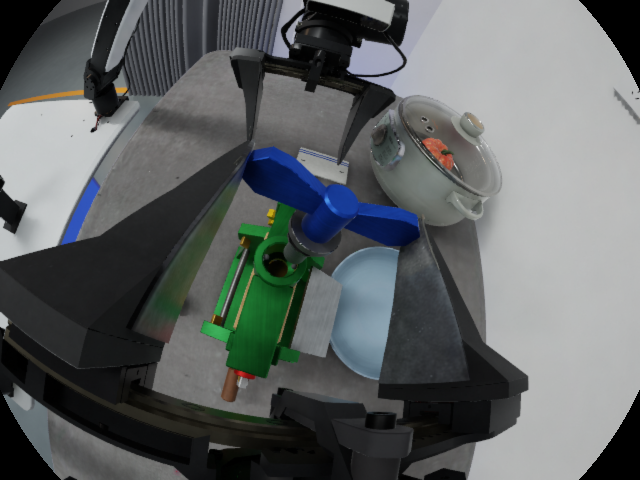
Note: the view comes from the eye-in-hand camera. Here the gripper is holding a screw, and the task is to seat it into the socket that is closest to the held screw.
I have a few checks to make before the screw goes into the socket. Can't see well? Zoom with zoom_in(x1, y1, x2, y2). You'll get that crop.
zoom_in(250, 200, 360, 310)
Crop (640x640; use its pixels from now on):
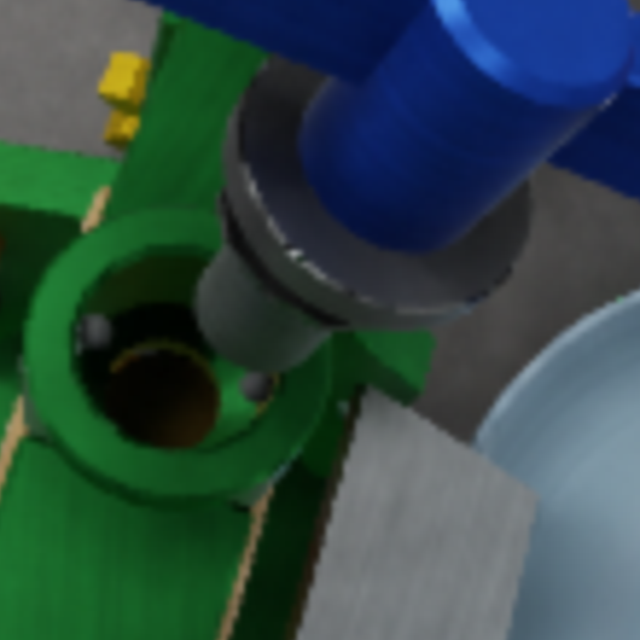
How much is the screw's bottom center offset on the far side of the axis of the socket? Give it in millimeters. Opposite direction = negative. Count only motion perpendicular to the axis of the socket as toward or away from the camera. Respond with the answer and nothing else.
3
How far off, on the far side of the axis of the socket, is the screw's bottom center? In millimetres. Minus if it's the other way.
3
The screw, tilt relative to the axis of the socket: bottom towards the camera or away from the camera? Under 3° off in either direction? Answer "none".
Towards
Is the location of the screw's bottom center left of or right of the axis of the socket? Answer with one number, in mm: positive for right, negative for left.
5
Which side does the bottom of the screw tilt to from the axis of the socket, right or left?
Left
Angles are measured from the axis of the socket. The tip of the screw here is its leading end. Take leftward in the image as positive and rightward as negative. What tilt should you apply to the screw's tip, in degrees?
-8°
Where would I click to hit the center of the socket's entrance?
x=179, y=347
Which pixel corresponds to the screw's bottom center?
x=252, y=317
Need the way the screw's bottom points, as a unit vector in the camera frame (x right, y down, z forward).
[-0.43, 0.43, 0.79]
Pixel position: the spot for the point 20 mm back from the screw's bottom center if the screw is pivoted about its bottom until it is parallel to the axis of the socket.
x=294, y=234
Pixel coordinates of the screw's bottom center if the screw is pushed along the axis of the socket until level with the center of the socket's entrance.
x=239, y=343
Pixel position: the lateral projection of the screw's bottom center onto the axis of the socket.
x=189, y=320
